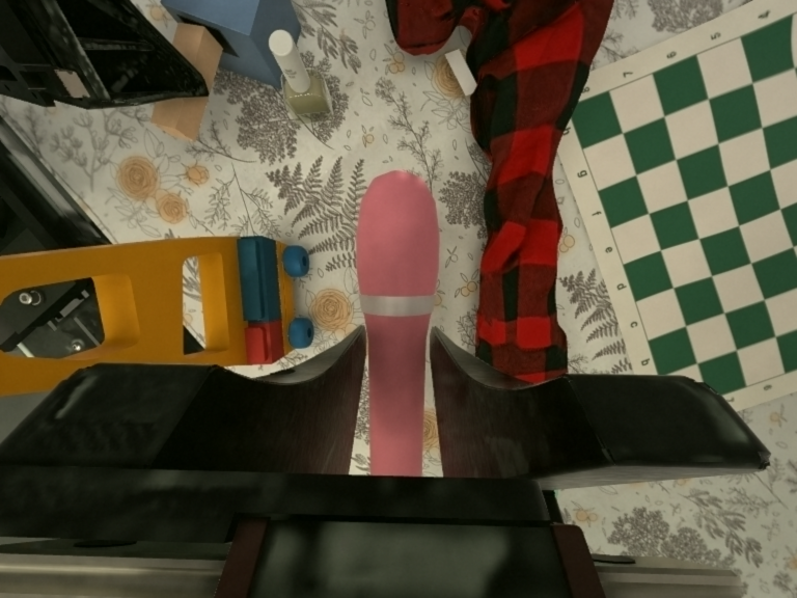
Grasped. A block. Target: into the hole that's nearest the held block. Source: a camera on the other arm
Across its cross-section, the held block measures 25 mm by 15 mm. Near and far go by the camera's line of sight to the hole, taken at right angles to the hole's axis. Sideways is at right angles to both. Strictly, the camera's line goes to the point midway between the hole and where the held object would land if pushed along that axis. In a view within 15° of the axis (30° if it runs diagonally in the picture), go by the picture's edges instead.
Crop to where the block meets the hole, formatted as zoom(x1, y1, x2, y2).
zoom(70, 0, 290, 220)
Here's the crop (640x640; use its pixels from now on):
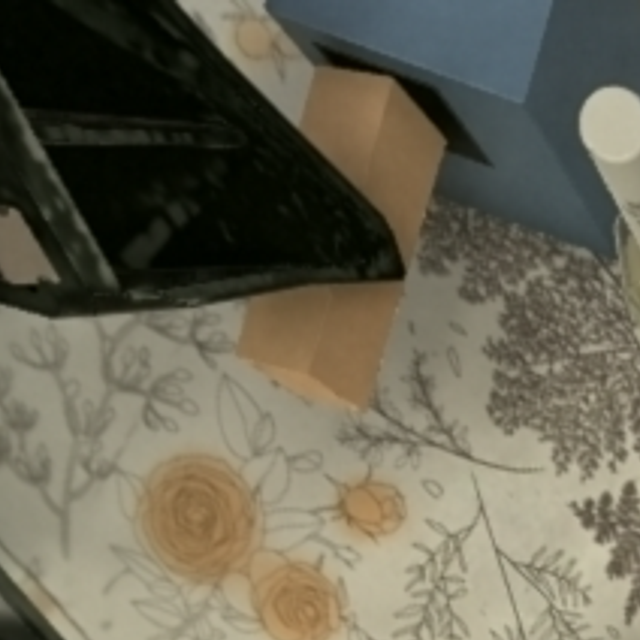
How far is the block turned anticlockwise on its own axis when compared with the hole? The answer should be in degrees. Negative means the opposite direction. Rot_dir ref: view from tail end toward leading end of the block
11
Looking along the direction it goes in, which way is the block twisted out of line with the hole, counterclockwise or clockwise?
It's twisted 11° counterclockwise out of line.
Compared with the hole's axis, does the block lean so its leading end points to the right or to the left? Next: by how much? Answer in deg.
Right, 1°
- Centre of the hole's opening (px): x=408, y=108
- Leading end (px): x=383, y=103
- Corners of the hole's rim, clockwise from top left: x=319, y=47, x=433, y=88, x=488, y=163, x=385, y=126
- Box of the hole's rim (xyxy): [319, 47, 488, 163]
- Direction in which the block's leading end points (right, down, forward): [0.33, -0.94, -0.05]
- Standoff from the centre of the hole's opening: 2.0 mm
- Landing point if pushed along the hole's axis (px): x=385, y=95
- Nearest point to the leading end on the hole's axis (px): x=406, y=116
